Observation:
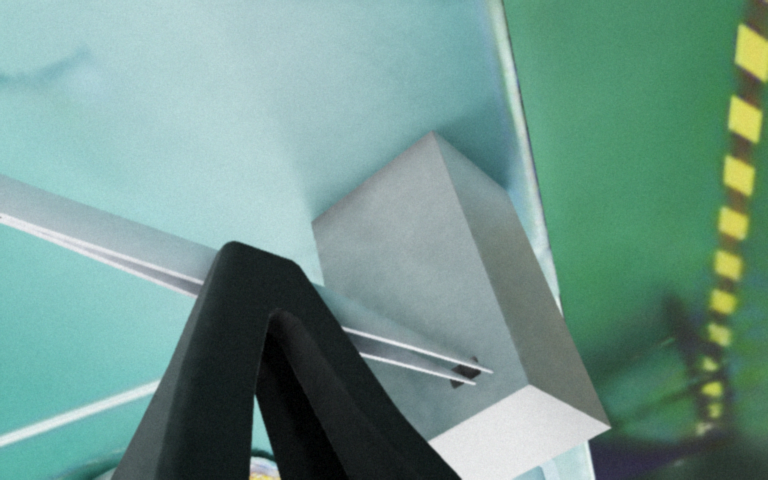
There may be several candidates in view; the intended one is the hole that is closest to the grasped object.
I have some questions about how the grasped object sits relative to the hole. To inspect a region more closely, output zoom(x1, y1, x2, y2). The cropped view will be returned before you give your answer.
zoom(360, 230, 610, 480)
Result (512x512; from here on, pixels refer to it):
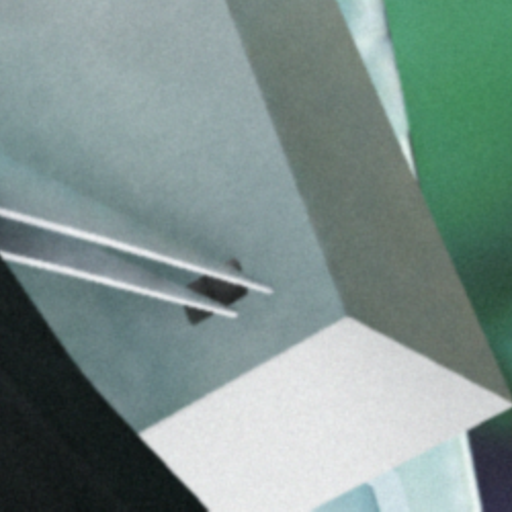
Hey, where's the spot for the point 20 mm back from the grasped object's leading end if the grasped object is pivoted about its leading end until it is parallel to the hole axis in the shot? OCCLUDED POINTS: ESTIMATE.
(140, 245)
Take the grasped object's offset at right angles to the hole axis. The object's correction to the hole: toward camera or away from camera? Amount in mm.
Away from camera, 7 mm.
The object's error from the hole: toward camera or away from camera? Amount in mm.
Toward camera, 7 mm.
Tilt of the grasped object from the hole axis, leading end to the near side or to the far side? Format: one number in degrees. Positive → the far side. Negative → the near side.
-9
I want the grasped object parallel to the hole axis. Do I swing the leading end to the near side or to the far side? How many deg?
9° to the far side
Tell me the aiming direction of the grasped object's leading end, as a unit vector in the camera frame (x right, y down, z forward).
[0.74, 0.35, 0.57]
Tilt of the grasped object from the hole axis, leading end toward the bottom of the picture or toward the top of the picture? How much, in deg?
4° up
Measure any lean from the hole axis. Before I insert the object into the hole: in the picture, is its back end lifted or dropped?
Dropped
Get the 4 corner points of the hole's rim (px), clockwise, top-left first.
(178, 290), (237, 255), (250, 292), (190, 327)
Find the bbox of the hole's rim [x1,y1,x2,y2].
[178, 255, 250, 327]
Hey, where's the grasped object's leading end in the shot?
(253, 301)
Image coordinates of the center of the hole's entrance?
(213, 291)
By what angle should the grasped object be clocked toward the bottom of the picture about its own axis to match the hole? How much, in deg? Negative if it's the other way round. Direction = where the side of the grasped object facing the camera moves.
-3
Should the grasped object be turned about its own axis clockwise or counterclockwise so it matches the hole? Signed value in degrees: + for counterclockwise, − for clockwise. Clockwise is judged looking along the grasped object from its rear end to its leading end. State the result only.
3
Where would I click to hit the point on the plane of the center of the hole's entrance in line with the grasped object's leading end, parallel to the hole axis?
(268, 309)
